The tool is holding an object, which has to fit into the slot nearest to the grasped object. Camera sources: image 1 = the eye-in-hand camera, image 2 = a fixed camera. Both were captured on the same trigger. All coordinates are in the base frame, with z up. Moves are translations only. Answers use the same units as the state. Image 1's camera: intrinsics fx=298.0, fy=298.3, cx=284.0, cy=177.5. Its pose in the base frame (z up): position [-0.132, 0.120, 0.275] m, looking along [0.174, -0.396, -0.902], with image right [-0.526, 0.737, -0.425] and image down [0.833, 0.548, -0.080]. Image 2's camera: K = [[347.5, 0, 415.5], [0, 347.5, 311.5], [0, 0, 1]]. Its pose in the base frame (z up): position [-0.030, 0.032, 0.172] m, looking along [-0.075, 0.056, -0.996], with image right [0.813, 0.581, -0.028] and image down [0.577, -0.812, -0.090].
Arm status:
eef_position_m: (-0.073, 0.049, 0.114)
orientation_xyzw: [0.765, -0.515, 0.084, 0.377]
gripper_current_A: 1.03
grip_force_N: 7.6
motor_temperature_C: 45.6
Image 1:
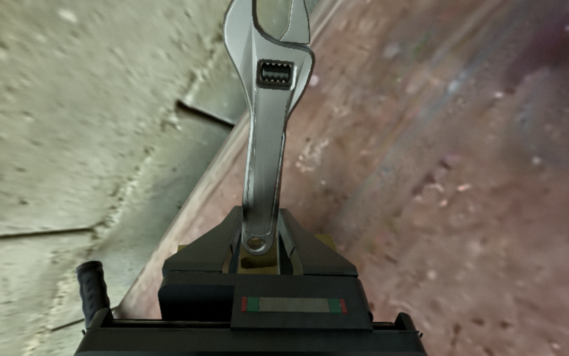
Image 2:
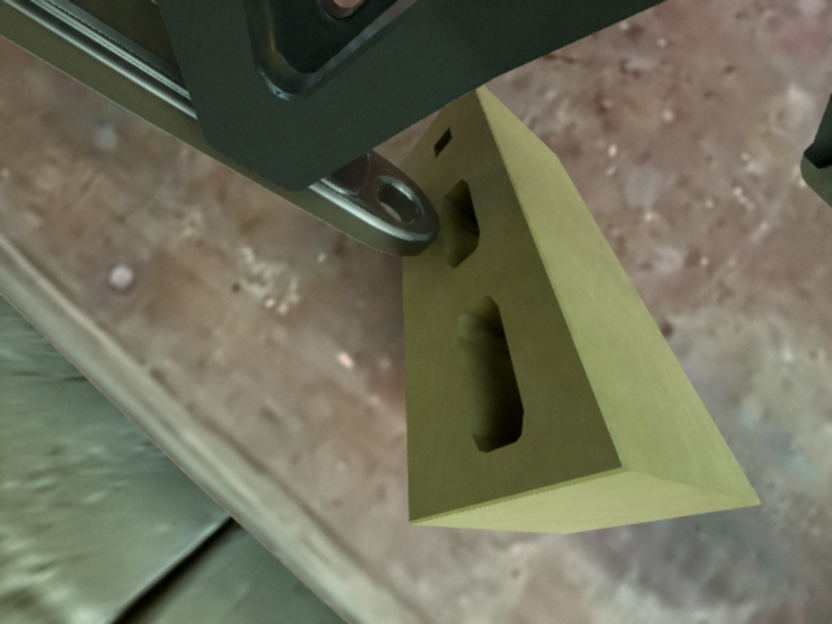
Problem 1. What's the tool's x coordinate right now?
-0.073 m
